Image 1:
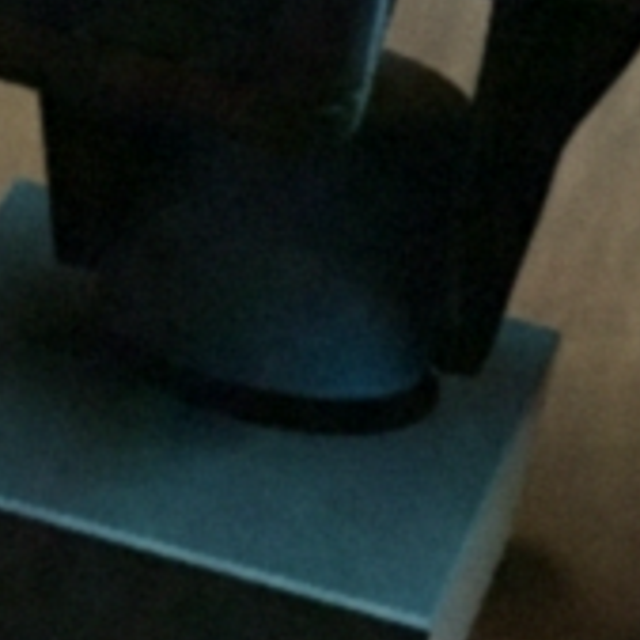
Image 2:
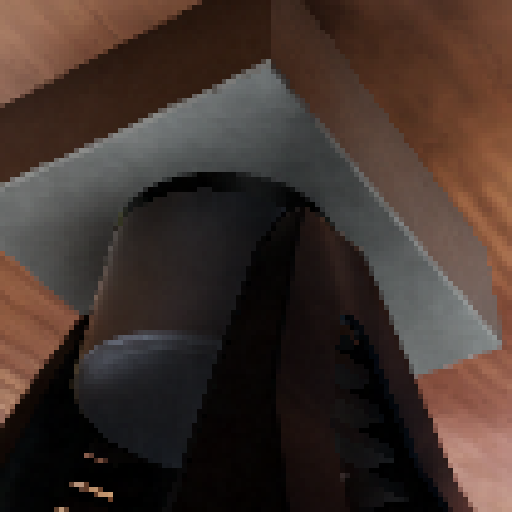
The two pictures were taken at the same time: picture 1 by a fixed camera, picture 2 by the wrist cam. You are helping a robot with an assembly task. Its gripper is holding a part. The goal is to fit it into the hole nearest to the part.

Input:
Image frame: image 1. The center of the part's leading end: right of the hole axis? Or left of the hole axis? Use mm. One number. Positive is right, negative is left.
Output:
-2
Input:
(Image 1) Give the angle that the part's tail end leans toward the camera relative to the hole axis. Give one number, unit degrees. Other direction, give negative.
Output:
-5
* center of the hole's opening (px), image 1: (269, 356)
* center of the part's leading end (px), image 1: (255, 334)
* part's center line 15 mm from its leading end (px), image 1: (290, 183)
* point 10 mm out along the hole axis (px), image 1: (292, 259)
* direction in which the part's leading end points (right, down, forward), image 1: [-0.22, 0.93, 0.29]
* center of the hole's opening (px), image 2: (225, 250)
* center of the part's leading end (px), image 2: (219, 270)
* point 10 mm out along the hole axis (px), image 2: (221, 304)
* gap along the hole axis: 2 mm
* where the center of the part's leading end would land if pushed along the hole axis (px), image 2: (221, 258)
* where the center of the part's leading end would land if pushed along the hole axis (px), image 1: (249, 356)
